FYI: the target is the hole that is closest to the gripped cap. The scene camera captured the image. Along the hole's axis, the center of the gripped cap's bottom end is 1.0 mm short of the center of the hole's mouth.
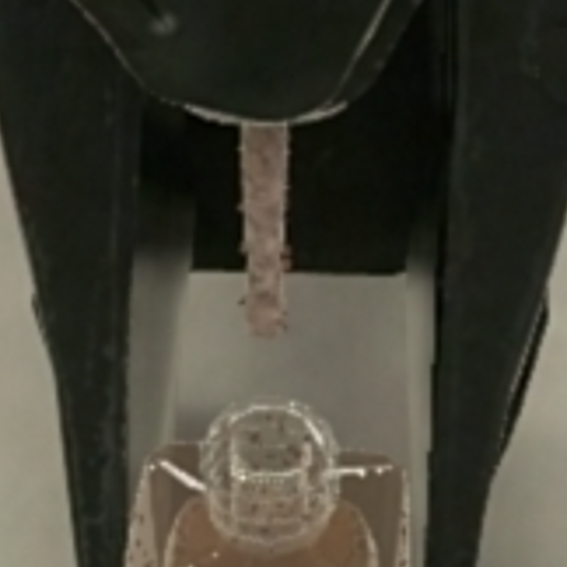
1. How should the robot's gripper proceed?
Swing the gripped cap's rear end 4° closer to the camera, pivoting on its bottom. Shift the gripped cap 11.9 mm closer to the camera. Then guide it straight in.
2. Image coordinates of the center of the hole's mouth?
(270, 438)
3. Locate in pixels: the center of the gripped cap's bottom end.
(268, 333)
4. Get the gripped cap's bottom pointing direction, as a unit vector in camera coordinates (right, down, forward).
[-0.06, 0.72, 0.69]
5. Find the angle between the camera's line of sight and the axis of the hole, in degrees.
42°
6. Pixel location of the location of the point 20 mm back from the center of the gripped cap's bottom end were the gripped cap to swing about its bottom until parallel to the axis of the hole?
(266, 146)
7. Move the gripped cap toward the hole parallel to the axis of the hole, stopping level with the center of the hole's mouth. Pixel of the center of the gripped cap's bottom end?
(268, 341)
